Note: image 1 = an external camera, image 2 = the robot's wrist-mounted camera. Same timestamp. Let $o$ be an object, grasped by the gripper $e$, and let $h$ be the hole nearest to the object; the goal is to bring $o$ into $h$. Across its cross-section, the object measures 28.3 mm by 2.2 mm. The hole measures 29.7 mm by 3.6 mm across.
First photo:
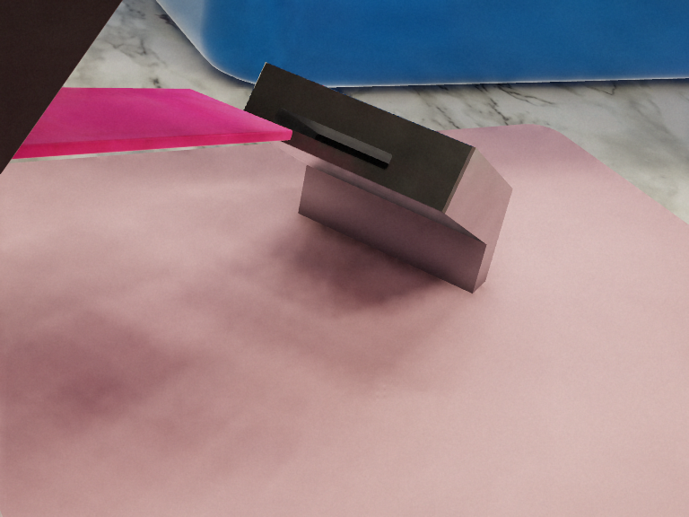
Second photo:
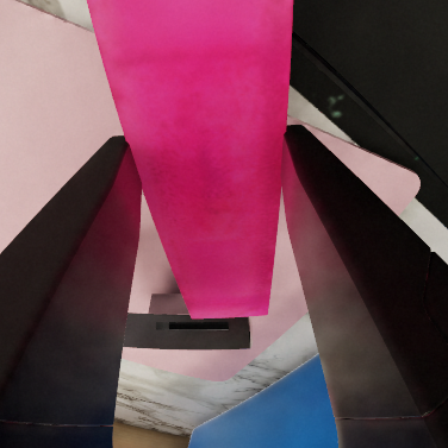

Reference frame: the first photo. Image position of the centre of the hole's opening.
(331, 137)
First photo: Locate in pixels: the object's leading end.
(239, 113)
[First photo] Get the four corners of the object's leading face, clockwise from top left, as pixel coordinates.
(190, 88), (293, 130), (291, 140), (188, 98)
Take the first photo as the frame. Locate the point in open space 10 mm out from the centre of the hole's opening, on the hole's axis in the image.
(315, 126)
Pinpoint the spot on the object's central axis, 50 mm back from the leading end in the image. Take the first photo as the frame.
(77, 117)
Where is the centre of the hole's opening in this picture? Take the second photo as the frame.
(191, 326)
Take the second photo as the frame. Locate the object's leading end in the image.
(229, 315)
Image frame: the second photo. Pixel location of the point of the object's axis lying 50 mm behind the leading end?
(221, 255)
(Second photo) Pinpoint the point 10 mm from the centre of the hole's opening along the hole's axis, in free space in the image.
(187, 326)
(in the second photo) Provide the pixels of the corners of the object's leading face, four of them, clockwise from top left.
(192, 314), (266, 310), (267, 315), (192, 319)
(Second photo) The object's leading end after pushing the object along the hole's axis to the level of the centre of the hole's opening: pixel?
(231, 315)
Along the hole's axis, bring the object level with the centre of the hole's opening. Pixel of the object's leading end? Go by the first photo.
(263, 128)
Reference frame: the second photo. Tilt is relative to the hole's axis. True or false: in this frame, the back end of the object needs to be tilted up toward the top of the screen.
False
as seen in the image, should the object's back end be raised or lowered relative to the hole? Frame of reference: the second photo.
it should be lowered.
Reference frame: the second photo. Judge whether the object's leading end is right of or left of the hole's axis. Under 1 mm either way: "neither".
Right
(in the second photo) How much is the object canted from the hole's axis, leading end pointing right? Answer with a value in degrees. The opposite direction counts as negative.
-2
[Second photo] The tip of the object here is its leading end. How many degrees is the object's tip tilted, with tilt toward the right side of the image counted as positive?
-2°
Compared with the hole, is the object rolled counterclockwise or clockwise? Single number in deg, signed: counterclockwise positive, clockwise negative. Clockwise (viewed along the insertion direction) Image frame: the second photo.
1
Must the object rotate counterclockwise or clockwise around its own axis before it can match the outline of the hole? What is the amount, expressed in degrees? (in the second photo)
Clockwise, 1°
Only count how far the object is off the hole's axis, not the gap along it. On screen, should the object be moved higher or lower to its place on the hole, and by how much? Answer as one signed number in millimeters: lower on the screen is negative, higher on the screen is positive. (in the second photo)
-5 mm
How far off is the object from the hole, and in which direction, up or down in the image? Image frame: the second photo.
5 mm up
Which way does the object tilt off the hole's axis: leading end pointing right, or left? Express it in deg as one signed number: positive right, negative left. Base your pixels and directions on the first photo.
10
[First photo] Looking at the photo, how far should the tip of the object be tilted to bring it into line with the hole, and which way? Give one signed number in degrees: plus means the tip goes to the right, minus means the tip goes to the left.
-10°
